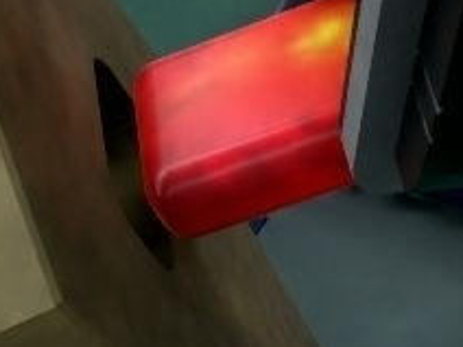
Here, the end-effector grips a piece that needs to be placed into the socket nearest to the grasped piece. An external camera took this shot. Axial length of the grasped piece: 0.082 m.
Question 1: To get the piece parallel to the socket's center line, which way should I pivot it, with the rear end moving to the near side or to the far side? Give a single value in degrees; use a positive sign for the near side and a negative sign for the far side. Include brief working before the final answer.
If it were straight, the piece would be seen about 75° from end-on
It's seen about 79° from end-on
Its rear end leans 79 - 75 = 4° to the far side, so its leading end points to the near side
So: 4
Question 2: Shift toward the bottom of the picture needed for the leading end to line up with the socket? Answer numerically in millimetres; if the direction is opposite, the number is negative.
-0.3
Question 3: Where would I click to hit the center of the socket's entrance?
[133, 160]
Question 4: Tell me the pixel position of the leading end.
[144, 157]
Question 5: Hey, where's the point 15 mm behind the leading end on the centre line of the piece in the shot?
[262, 114]
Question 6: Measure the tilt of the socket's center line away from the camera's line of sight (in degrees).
74
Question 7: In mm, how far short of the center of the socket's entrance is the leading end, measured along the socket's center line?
2.2 mm
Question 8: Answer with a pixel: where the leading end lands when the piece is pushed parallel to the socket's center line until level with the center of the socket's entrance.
[128, 165]
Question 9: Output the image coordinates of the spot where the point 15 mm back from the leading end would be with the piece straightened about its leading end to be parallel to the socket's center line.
[256, 101]
